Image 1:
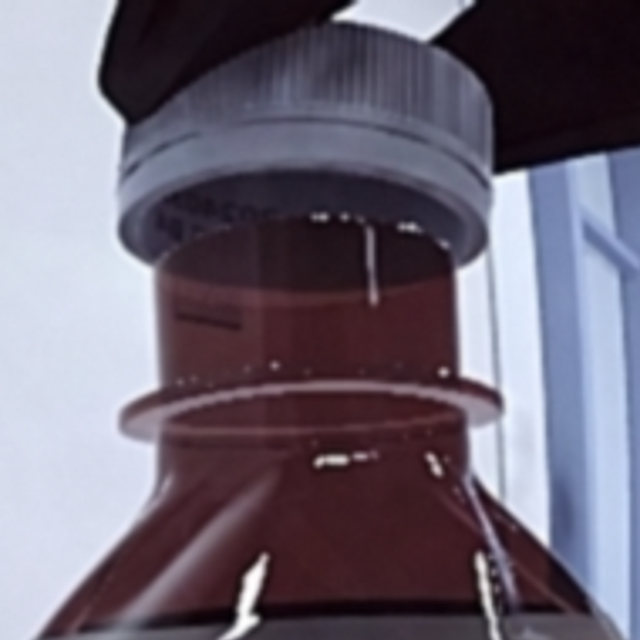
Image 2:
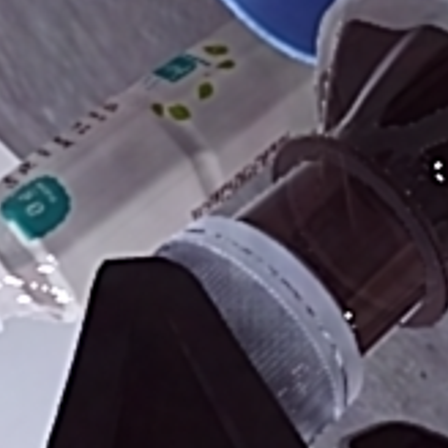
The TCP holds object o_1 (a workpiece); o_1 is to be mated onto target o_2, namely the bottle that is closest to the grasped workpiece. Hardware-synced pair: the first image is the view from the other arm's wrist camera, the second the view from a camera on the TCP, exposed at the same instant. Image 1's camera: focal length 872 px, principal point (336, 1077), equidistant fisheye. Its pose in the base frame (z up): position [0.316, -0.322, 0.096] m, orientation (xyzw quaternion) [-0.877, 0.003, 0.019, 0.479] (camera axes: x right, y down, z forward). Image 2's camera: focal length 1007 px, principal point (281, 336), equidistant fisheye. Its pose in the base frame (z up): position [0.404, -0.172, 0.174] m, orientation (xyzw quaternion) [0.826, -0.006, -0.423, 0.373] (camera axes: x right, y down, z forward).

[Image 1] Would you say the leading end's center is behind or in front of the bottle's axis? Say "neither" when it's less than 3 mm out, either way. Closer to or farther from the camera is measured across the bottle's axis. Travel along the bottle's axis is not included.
neither
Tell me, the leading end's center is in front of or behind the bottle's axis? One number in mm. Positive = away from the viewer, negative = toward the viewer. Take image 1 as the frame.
-0.1
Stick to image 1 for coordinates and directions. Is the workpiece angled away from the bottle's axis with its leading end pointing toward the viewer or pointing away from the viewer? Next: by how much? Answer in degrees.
toward, 2 degrees
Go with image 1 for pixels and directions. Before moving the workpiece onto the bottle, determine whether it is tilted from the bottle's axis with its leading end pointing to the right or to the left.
left
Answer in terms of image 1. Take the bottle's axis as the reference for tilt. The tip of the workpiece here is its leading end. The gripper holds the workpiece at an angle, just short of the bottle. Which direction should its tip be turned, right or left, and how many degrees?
Right, 4 degrees
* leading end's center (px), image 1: (302, 237)
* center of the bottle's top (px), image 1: (304, 266)
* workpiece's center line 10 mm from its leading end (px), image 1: (307, 145)
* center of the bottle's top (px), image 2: (286, 298)
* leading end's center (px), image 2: (270, 313)
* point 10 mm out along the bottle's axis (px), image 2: (229, 348)
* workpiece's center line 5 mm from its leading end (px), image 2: (243, 338)
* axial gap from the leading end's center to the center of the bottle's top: 2.9 mm
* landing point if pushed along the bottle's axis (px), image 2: (286, 299)
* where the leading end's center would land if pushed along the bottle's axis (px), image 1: (303, 265)
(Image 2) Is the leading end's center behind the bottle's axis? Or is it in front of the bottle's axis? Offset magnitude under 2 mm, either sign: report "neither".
neither
